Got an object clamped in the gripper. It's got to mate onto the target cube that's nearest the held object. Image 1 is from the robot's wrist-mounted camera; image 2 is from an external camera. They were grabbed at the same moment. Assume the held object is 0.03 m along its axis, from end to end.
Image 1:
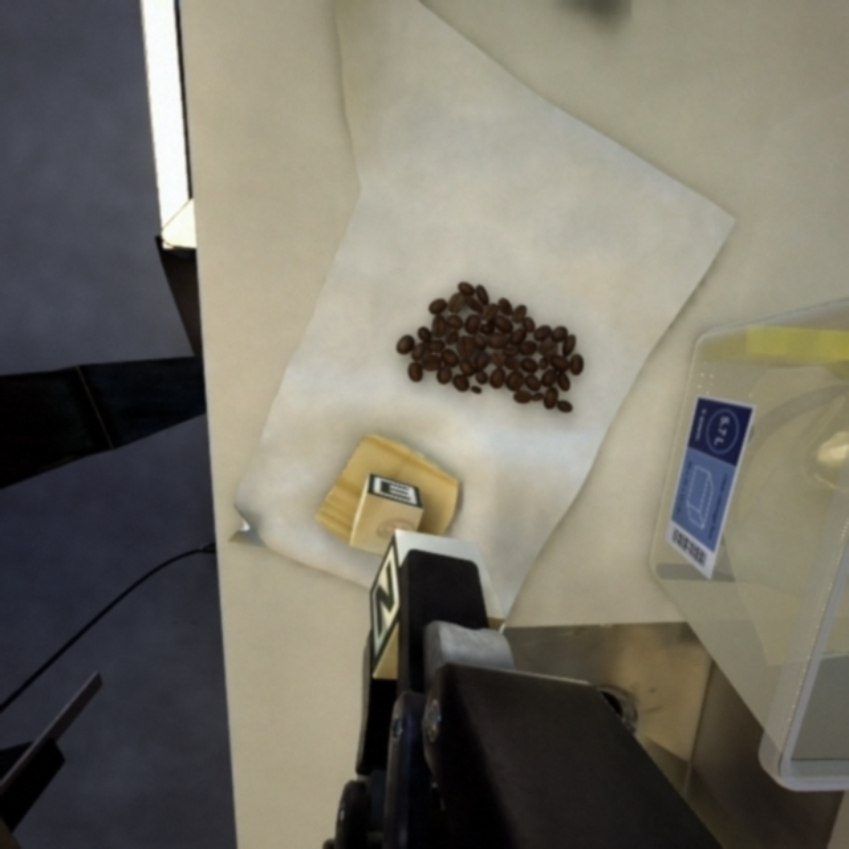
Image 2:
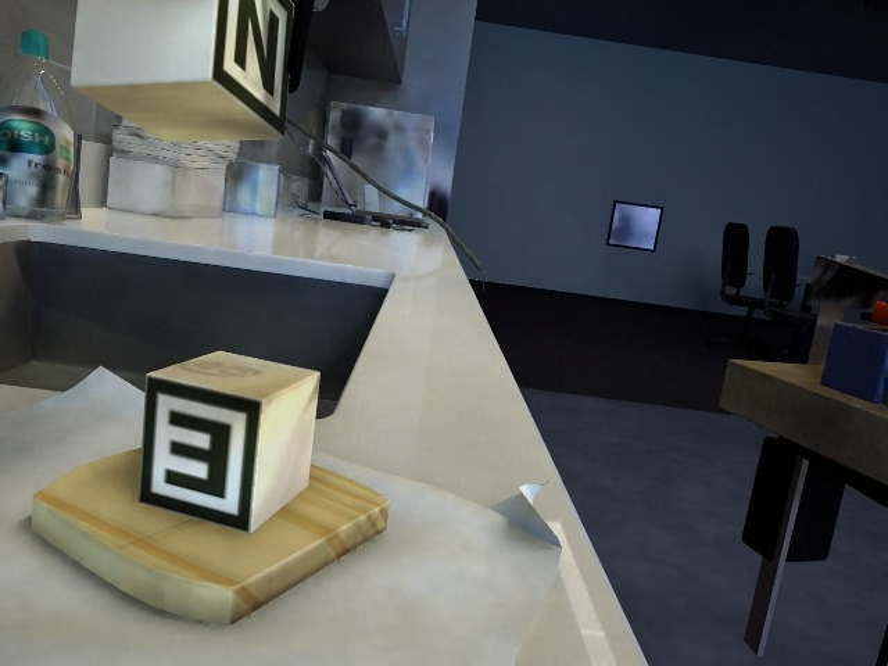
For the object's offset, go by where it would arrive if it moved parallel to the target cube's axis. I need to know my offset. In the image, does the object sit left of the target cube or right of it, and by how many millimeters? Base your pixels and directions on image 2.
Left of it, 15.0 mm

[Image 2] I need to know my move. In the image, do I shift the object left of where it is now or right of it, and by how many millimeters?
Right of it, 15.0 mm

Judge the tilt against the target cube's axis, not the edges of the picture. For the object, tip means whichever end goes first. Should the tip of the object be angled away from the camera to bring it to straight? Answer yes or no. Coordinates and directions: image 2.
yes

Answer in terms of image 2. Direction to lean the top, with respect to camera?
Toward the camera.

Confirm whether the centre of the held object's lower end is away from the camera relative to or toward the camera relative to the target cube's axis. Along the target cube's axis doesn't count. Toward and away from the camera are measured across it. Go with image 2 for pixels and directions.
Toward

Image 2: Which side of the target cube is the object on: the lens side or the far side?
the lens side

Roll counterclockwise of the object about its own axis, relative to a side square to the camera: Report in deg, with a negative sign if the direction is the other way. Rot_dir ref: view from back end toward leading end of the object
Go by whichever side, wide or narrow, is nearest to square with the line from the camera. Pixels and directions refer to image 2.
-35
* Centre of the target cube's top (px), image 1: (386, 528)
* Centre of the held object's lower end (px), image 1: (422, 567)
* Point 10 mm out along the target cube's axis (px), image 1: (386, 538)
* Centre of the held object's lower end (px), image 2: (185, 115)
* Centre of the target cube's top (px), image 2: (238, 371)
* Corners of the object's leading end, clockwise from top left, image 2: (68, 86), (210, 80), (285, 140), (165, 143)
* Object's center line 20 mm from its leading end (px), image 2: (194, 20)
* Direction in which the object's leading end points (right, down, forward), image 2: [-0.06, 1.00, -0.08]
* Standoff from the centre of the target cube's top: 55.2 mm
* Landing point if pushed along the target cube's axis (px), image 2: (167, 379)
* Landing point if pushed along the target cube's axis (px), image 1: (412, 504)
